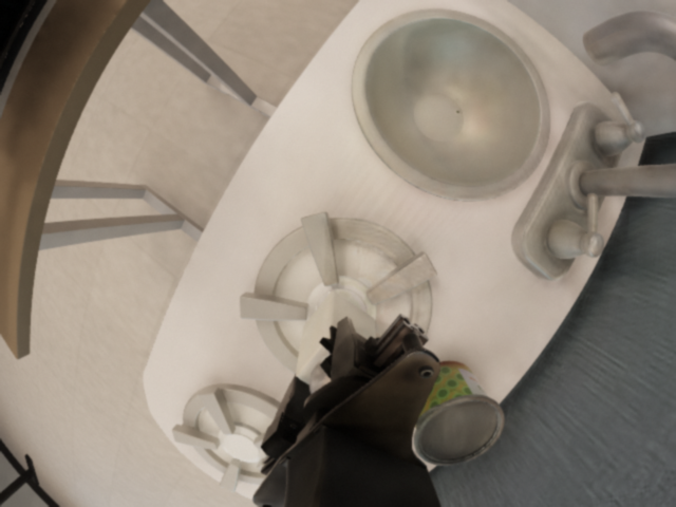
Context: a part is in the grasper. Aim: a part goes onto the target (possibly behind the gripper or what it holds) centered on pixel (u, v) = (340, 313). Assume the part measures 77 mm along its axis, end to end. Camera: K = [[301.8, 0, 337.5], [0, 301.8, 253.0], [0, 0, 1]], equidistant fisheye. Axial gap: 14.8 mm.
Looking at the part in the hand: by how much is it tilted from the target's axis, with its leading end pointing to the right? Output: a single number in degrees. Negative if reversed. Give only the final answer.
-3
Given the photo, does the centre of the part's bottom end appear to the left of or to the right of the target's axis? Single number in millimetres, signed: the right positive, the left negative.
-0.2
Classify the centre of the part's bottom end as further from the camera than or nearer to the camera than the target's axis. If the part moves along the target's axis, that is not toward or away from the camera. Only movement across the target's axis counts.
further
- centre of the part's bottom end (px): (338, 324)
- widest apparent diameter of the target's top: 52 px
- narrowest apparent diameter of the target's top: 48 px
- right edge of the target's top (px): (366, 318)
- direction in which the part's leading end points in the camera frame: [0.02, -0.21, 0.98]
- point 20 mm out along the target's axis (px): (338, 324)
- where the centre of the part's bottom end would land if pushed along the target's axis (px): (339, 316)
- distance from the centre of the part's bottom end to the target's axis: 2.4 mm
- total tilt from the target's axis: 5°
